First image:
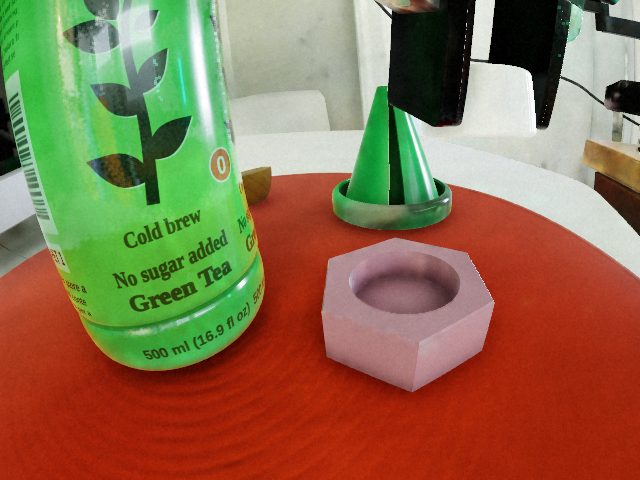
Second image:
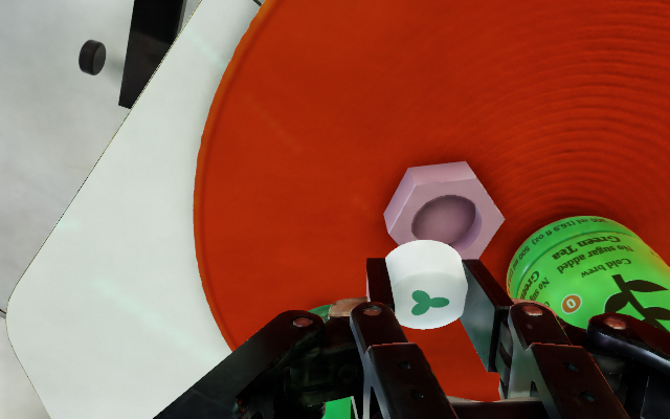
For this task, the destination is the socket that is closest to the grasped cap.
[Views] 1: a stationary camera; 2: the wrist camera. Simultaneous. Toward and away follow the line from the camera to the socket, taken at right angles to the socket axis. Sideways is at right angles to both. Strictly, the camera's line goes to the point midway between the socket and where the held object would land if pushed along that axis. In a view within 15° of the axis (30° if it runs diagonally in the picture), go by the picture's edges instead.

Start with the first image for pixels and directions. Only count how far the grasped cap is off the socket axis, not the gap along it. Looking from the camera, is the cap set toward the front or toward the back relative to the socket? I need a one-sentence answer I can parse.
It is set toward the back.

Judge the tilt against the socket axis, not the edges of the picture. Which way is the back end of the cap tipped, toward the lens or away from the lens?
Away from the lens

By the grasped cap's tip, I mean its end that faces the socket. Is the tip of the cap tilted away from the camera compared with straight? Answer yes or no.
no

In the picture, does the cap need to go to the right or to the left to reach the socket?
It needs to go to the left.

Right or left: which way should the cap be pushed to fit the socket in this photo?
It should be pushed to the left.

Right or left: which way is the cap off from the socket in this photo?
It's off to the right.

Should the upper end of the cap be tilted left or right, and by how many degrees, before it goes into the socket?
Right, 4.0 degrees

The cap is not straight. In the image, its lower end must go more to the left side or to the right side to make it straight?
left

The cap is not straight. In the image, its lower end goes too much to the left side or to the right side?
right
